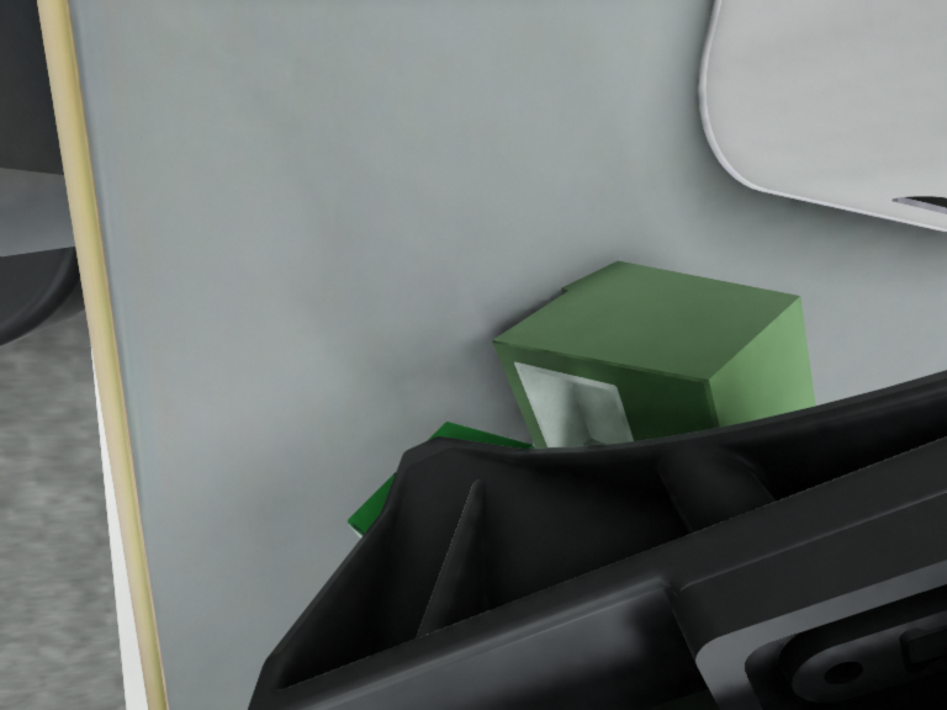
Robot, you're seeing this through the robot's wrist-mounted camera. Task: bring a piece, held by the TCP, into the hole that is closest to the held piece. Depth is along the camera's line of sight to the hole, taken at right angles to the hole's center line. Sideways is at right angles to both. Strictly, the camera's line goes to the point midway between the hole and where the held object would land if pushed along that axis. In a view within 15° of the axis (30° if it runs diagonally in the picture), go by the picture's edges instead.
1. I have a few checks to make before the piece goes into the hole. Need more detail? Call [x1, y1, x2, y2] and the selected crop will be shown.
[380, 340, 680, 640]
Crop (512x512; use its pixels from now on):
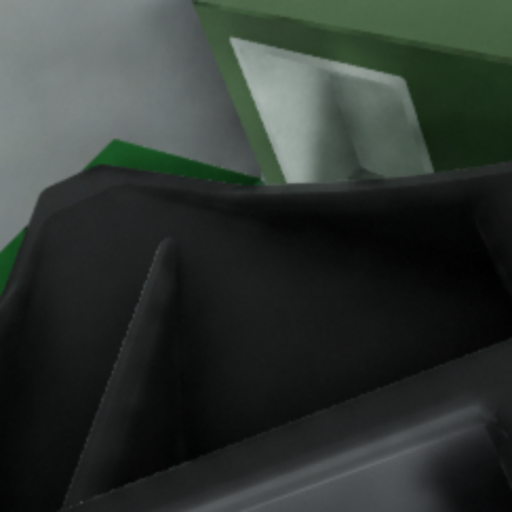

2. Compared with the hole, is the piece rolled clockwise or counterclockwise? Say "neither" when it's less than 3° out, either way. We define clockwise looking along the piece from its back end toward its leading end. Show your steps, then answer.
Across its leading end, its midline runs from (179, 153) to (285, 318)
Matched to the hole, that would run from (182, 154) to (282, 317)
So it's rolled about 2° counterclockwise
Final answer: neither

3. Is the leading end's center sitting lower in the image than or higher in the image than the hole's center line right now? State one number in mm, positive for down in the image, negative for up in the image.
-1.5

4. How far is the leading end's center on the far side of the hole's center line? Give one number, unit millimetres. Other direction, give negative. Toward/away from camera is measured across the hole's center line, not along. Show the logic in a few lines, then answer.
Leading end at (235, 240), hole at (343, 161)
Gap along the axis ≈ 23.3 mm
Pushed straight in, it lands at (331, 160)
Its miss has a component of 8.5 px away from the camera
Scale that way ≈ 2.68 px/mm
Offset = 8.5 / 2.68 = 3.2 mm
Final answer: 3.2

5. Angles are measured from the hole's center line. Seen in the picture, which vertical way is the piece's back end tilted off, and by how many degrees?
Down, 10°

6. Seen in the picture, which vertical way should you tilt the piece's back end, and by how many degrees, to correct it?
Up, 10°

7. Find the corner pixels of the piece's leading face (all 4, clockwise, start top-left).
(114, 136), (262, 175), (370, 357), (215, 286)

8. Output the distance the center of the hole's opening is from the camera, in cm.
14.7 cm

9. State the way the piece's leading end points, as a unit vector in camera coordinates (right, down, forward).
[0.65, -0.61, 0.45]

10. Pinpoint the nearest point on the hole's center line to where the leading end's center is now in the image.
(246, 243)
